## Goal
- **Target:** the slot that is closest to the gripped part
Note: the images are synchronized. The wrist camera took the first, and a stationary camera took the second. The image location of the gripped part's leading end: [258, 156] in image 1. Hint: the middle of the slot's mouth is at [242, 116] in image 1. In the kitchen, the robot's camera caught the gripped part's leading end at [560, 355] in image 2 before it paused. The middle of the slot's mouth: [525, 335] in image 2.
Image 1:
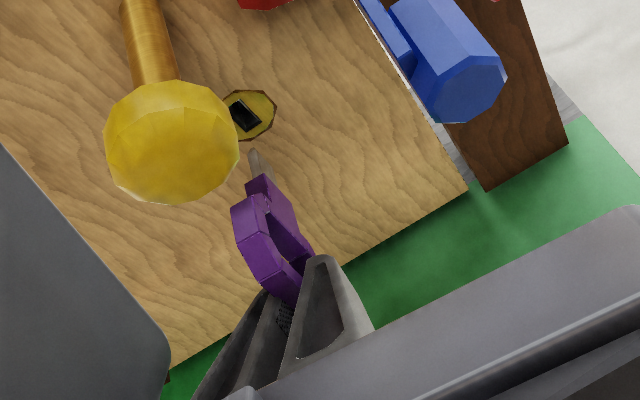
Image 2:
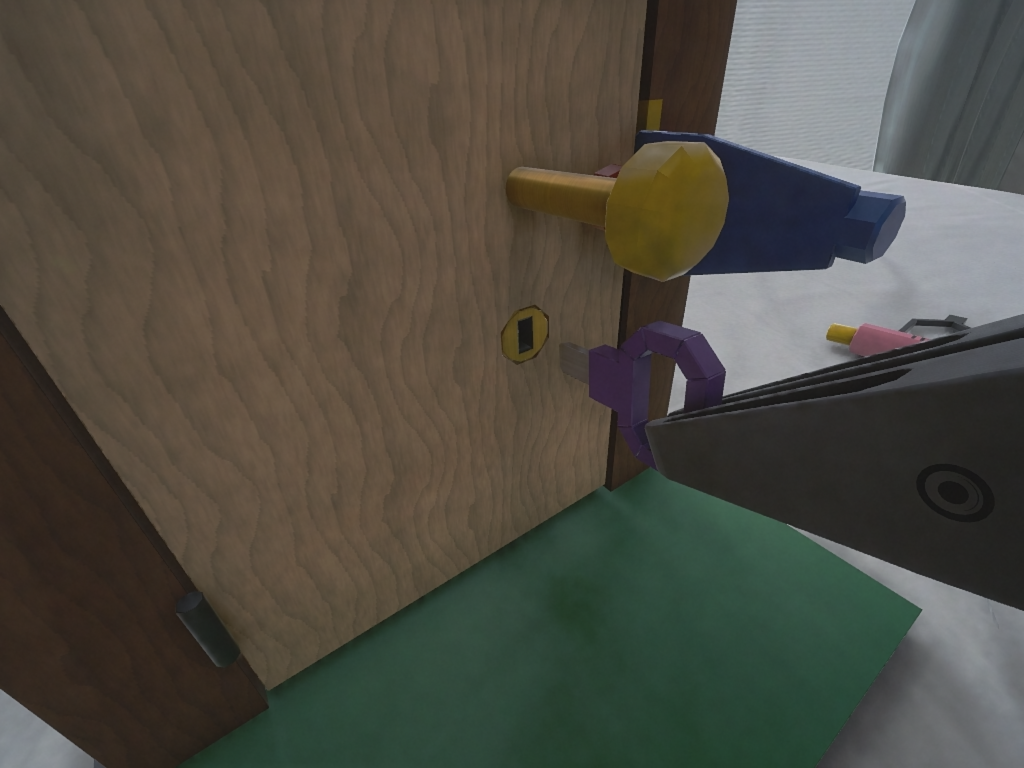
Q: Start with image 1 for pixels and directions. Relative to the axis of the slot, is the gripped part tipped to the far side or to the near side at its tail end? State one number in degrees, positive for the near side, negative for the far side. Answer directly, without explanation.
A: 6.1
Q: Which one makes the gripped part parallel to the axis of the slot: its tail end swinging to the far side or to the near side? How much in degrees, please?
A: 6.1° to the far side
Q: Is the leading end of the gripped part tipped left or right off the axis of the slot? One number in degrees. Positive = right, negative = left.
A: 3.7
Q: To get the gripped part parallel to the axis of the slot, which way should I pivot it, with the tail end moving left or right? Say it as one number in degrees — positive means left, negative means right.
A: -3.7
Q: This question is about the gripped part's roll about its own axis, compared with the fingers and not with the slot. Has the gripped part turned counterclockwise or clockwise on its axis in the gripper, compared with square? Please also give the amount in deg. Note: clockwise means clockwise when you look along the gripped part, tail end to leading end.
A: 0.5° counterclockwise
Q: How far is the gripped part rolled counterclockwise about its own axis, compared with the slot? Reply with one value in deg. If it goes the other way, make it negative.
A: -0.3
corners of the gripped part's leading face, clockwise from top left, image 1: [246, 148], [253, 144], [270, 163], [263, 167]
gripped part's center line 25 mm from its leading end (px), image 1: [275, 220]
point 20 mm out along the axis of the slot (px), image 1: [260, 164]
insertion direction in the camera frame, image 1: [-0.31, -0.72, 0.62]
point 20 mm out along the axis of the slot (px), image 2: [566, 359]
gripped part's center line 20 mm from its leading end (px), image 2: [609, 376]
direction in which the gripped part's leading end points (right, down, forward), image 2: [-0.54, -0.33, 0.77]
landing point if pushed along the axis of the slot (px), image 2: [526, 334]
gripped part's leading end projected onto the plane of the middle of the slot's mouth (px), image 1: [243, 115]
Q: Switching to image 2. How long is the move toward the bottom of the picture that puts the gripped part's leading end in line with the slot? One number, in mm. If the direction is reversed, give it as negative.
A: 0.3
